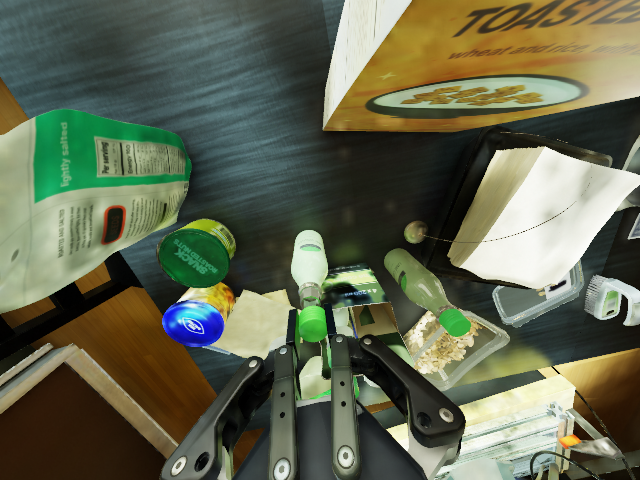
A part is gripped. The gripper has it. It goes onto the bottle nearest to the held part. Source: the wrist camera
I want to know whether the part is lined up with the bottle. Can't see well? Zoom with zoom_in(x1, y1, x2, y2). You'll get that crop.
zoom_in(270, 260, 370, 360)
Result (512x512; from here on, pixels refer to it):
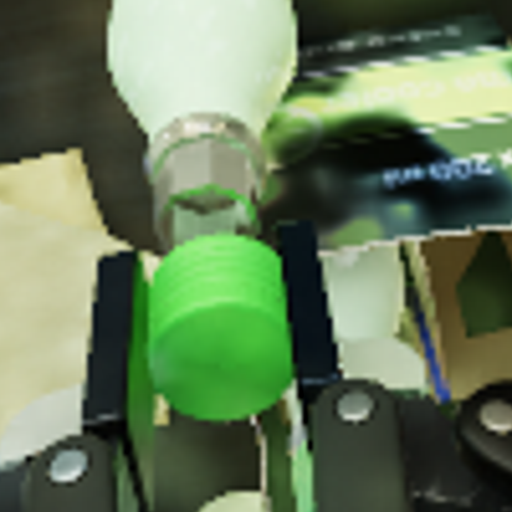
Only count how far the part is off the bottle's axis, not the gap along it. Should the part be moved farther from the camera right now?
No
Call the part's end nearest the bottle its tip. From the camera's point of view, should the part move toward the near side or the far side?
Toward the near side.
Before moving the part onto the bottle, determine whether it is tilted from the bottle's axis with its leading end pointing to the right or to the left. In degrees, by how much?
0 degrees
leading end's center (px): [220, 287]
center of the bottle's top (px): [207, 228]
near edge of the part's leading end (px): [219, 229]
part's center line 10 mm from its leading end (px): [222, 329]
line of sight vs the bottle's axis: 39 degrees
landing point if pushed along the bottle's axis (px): [218, 236]
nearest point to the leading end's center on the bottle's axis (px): [208, 278]
